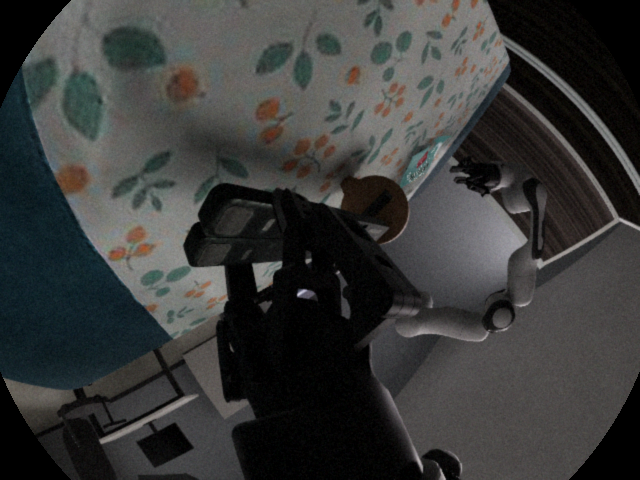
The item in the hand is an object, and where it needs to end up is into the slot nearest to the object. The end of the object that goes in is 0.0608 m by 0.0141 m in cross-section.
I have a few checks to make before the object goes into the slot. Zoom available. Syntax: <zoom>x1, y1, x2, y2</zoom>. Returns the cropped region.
<zoom>310, 130, 460, 280</zoom>
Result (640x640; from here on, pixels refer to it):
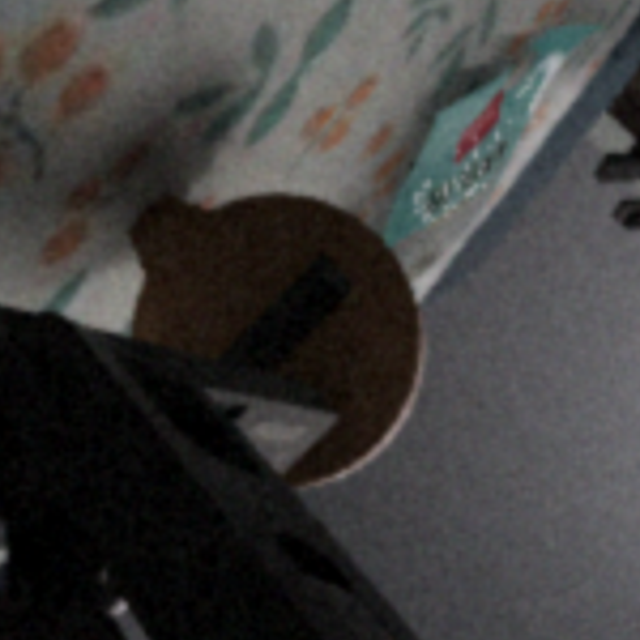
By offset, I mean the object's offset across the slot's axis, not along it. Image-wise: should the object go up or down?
Up
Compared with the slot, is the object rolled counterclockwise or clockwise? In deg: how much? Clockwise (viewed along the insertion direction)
Clockwise, 2 degrees
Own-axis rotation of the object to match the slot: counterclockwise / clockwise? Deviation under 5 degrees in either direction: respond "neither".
neither
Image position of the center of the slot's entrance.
[270, 338]
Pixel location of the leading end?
[269, 459]
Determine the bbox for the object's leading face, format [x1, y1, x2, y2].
[204, 392, 337, 524]
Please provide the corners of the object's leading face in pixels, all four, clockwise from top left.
[204, 495], [312, 392], [337, 421], [226, 524]
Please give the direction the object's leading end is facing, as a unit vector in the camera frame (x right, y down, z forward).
[0.56, 0.01, 0.83]
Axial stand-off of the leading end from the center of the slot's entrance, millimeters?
Unclear when looking along the axis: probably 0 to 32 mm. A side view would help.
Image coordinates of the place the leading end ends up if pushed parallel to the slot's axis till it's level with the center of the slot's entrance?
[272, 459]
